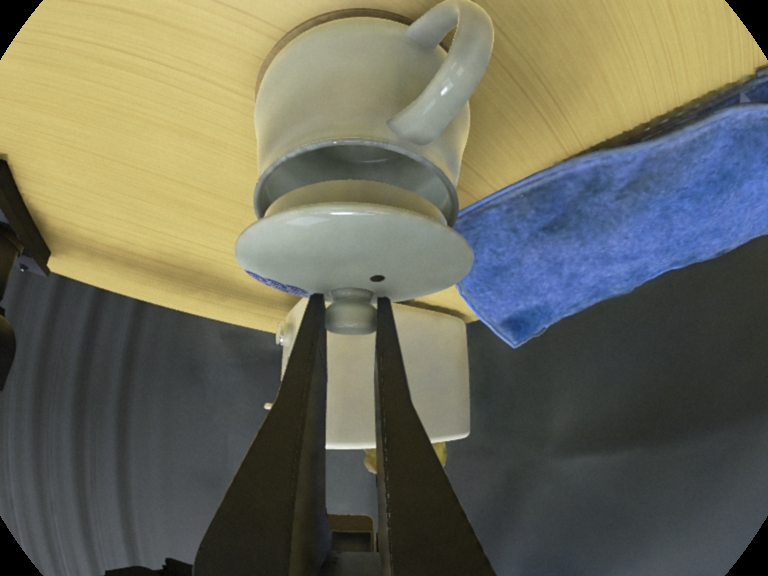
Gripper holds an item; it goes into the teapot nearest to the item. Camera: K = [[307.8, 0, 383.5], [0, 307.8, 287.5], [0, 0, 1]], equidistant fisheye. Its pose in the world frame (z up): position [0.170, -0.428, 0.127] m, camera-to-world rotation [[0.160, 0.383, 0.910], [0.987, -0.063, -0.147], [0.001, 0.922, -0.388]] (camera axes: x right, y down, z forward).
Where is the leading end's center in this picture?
[355, 232]
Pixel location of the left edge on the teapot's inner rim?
[260, 216]
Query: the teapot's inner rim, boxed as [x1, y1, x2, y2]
[259, 146, 452, 263]
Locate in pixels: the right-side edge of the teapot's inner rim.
[449, 226]
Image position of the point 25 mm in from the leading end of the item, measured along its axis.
[351, 320]
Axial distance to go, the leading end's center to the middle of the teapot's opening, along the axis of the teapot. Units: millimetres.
6.6 mm
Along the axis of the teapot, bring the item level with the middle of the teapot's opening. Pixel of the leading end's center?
[356, 213]
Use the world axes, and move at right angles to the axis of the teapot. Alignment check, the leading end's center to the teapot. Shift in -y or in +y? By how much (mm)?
-y, 1.0 mm
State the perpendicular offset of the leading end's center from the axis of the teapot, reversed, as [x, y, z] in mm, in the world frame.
[2.7, -1.0, 0.0]
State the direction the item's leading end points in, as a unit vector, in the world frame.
[-0.09, 0.02, -1.00]
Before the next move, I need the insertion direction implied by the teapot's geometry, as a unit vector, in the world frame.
[0.00, 0.00, -1.00]
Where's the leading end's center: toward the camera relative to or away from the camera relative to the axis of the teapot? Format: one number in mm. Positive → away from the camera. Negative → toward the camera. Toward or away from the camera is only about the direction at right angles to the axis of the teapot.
-2.8
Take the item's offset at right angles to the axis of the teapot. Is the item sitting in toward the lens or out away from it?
in
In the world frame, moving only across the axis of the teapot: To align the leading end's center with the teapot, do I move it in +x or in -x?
+x
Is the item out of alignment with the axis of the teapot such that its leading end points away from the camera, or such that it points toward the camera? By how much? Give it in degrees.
Toward, 5°
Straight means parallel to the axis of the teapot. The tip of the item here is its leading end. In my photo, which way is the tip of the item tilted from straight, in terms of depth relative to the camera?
Toward the camera
